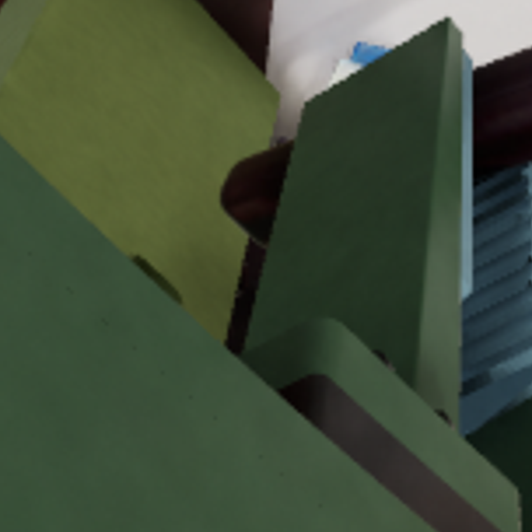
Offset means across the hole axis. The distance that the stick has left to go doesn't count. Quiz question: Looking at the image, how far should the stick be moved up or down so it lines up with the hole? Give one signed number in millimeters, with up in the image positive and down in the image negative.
-5 mm

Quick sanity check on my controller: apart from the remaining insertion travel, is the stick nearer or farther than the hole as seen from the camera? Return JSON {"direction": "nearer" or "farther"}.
{"direction": "farther"}

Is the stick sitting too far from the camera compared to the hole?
Yes

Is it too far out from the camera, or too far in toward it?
Too far out from the camera, 7 mm.

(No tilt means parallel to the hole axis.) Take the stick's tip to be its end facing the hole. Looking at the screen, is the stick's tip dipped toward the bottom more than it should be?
No

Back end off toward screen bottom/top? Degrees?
Toward screen bottom, 8°

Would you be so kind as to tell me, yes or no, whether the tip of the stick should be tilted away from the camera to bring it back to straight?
No

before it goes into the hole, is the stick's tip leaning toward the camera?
no
